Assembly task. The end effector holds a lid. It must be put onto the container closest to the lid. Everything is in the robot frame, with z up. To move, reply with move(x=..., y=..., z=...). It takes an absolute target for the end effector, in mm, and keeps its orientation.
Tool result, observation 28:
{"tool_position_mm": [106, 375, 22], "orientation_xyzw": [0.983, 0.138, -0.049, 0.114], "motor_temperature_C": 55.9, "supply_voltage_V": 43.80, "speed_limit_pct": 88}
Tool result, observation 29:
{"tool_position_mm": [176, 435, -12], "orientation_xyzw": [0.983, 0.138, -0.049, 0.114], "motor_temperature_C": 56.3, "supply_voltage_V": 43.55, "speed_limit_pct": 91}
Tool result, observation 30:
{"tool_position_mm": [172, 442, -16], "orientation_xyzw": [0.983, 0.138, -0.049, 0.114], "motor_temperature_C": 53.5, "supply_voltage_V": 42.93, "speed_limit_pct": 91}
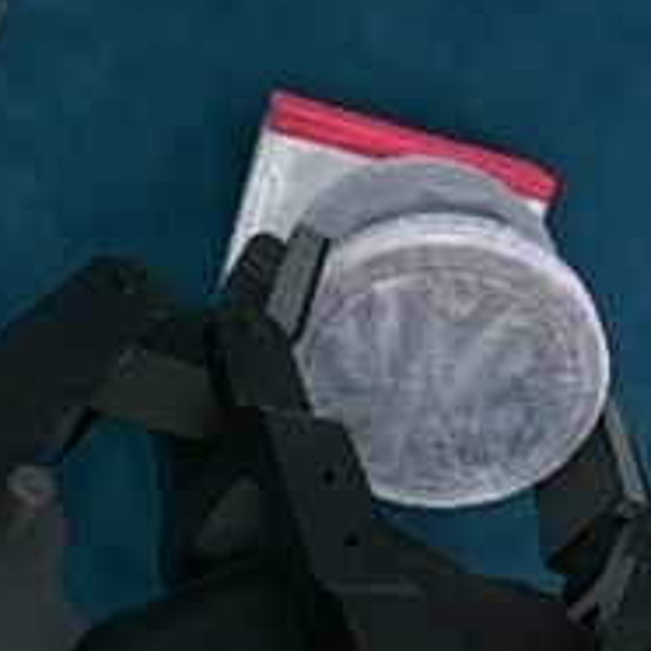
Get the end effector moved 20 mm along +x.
move(x=192, y=442, z=-16)
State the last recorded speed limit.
91%
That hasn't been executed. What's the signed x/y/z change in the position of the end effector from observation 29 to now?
[-4, 7, -4]
